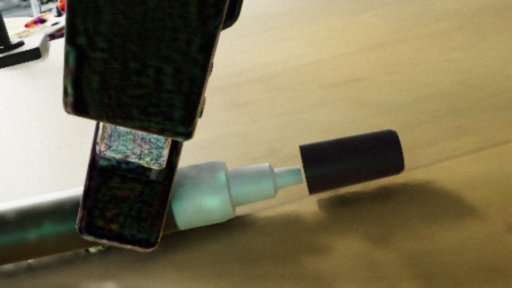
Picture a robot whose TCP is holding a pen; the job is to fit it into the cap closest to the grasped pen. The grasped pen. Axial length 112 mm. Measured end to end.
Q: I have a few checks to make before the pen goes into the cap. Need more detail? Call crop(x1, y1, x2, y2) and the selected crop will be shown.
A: crop(200, 100, 340, 240)
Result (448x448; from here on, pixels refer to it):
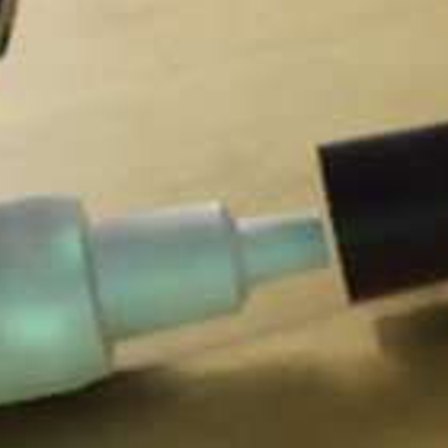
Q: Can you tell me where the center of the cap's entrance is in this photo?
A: (333, 225)
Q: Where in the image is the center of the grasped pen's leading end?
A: (325, 238)
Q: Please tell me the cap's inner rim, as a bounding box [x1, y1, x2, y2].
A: [319, 160, 347, 291]
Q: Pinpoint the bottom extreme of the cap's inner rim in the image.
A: (347, 291)
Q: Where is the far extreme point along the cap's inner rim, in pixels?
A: (332, 225)
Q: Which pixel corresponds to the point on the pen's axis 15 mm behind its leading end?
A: (155, 272)
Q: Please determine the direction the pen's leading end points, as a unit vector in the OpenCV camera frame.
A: [0.98, -0.20, -0.03]
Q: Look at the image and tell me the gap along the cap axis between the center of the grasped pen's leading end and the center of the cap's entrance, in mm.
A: 0.9
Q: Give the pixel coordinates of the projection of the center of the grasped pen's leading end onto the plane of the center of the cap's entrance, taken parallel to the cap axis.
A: (335, 235)
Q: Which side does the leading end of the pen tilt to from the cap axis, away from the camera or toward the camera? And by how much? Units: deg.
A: 1 degree away
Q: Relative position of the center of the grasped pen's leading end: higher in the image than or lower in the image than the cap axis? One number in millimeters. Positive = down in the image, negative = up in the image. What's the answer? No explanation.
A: 0.9
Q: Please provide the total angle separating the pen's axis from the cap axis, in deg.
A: 1
